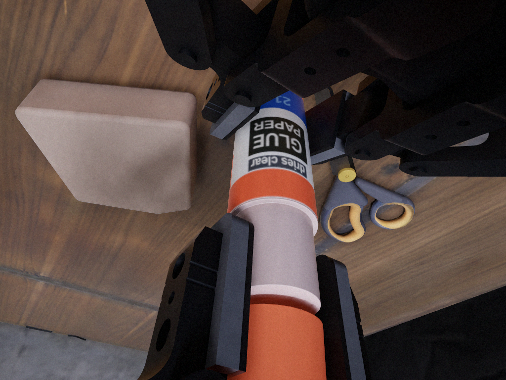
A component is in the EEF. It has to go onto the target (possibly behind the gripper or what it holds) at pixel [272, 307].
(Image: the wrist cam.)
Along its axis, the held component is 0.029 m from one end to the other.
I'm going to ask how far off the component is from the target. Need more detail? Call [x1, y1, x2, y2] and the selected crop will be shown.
[180, 180, 380, 380]
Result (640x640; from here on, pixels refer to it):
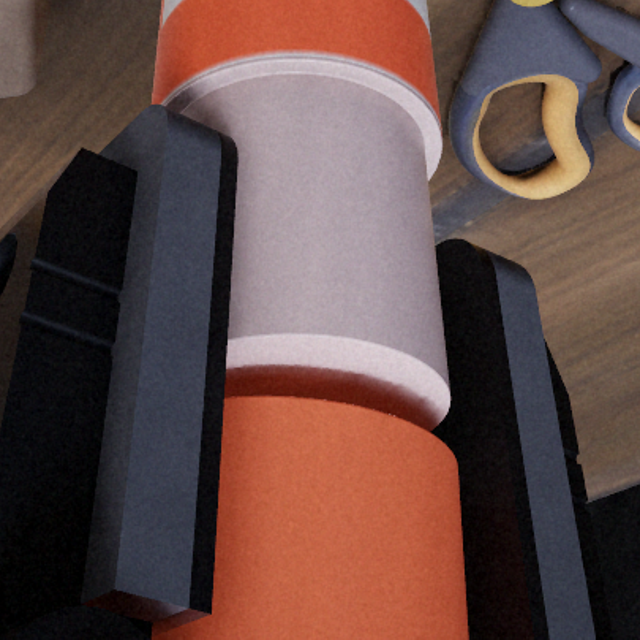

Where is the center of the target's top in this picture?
x=296, y=406

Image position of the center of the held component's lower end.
x=285, y=464

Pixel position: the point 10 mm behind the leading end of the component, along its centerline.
x=280, y=602

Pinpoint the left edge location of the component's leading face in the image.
x=117, y=456

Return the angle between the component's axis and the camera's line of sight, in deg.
70.4

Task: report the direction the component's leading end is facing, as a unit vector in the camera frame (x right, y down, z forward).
[0.06, -0.75, 0.66]

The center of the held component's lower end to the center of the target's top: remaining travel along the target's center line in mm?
3 mm

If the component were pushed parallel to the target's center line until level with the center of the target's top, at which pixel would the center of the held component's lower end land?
x=285, y=430

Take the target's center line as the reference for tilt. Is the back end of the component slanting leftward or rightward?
It slants leftward.

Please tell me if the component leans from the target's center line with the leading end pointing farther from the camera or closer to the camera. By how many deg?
0.7° closer

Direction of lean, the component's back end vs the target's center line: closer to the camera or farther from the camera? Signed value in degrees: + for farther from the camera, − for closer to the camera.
0.7

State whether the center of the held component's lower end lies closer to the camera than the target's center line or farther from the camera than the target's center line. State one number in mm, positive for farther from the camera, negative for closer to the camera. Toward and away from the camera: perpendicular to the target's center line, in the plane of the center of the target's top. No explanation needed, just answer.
5

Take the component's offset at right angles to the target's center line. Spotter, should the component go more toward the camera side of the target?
Yes
